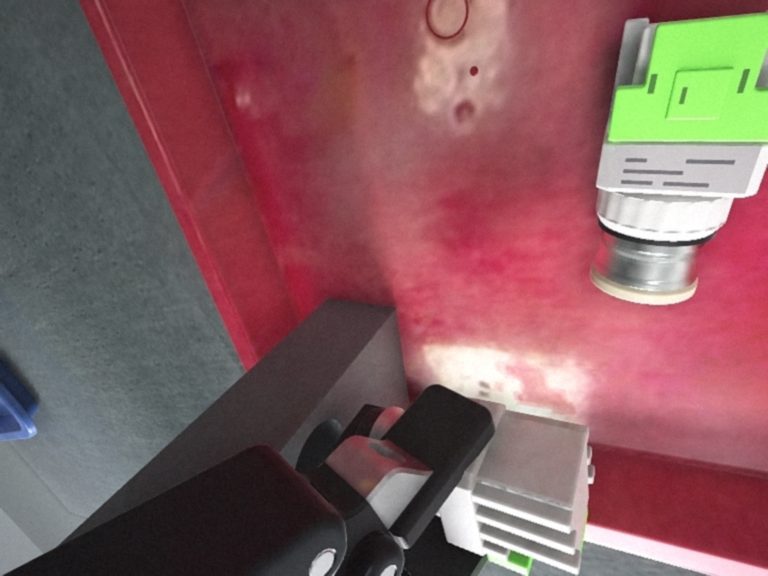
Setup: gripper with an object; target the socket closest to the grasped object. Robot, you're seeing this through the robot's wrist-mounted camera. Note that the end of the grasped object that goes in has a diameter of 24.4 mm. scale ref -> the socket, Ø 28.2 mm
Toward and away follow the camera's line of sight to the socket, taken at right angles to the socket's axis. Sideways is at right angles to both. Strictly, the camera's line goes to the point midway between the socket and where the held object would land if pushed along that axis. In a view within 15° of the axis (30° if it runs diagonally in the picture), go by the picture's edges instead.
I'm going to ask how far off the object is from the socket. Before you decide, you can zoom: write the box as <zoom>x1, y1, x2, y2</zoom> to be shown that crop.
<zoom>270, 136, 710, 576</zoom>
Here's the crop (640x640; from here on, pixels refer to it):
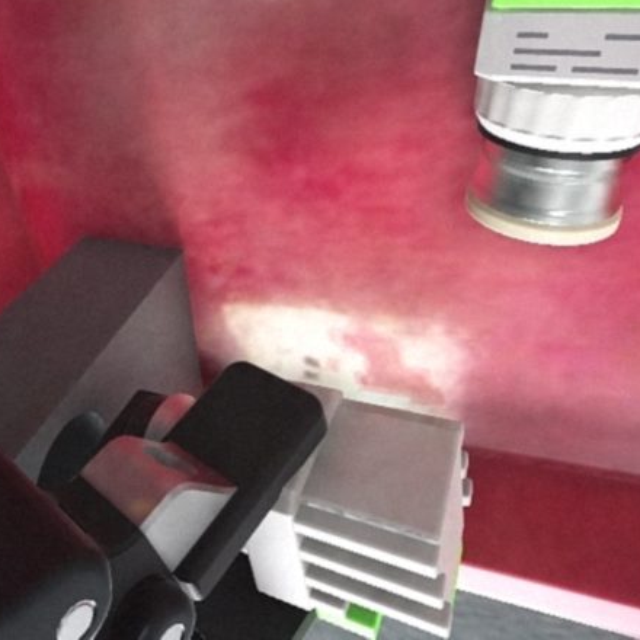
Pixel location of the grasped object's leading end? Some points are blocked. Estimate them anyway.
(119, 434)
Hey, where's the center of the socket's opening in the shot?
(73, 474)
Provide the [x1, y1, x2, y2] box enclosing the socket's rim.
[34, 411, 107, 540]
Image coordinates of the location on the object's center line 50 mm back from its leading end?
(331, 496)
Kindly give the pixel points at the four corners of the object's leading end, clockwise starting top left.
(137, 385), (148, 420), (100, 487), (86, 451)
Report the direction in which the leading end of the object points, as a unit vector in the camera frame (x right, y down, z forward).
[-0.84, -0.04, 0.54]
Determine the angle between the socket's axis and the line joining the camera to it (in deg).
61 degrees
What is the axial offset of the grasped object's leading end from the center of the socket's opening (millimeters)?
7.3 mm
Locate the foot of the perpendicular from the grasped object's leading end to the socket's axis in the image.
(100, 483)
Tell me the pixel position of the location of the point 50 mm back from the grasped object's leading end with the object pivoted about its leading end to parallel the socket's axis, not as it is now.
(337, 502)
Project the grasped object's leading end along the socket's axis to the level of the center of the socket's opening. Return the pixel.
(93, 426)
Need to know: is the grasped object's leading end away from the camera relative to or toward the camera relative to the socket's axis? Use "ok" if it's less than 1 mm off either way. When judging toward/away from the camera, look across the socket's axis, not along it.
Away
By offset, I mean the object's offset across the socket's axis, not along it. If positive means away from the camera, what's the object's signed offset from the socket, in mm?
+1.7 mm
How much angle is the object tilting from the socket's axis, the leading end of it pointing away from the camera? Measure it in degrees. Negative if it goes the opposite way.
7
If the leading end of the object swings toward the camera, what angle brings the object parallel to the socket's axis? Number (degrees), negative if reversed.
7
